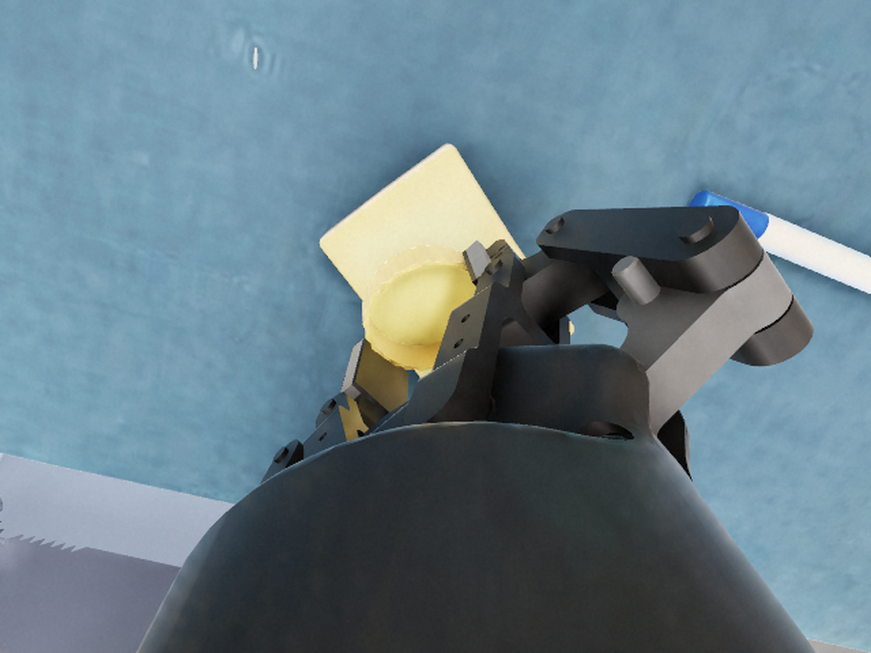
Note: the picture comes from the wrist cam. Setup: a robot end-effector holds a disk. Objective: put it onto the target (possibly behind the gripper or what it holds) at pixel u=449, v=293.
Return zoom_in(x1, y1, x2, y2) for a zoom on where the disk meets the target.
zoom_in(160, 10, 680, 530)
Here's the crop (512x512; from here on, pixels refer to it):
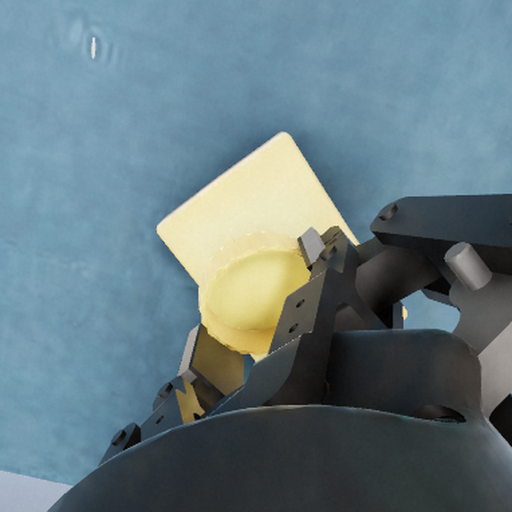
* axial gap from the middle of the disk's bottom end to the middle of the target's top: 29.9 mm
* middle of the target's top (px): [284, 278]

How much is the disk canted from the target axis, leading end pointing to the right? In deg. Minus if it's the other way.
-10

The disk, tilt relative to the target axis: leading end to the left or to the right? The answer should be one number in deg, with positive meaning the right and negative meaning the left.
-10
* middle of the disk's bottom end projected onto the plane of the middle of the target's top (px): [259, 262]

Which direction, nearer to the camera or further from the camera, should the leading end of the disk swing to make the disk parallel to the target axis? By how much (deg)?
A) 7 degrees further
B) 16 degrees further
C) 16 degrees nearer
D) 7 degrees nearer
B

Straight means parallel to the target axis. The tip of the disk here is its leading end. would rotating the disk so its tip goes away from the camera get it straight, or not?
yes

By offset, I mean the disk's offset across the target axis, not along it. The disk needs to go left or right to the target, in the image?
Right

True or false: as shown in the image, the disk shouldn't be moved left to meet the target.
True
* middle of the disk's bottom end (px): [259, 284]

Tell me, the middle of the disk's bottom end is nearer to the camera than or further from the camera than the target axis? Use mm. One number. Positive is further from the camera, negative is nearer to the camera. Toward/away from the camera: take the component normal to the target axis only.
-8.1
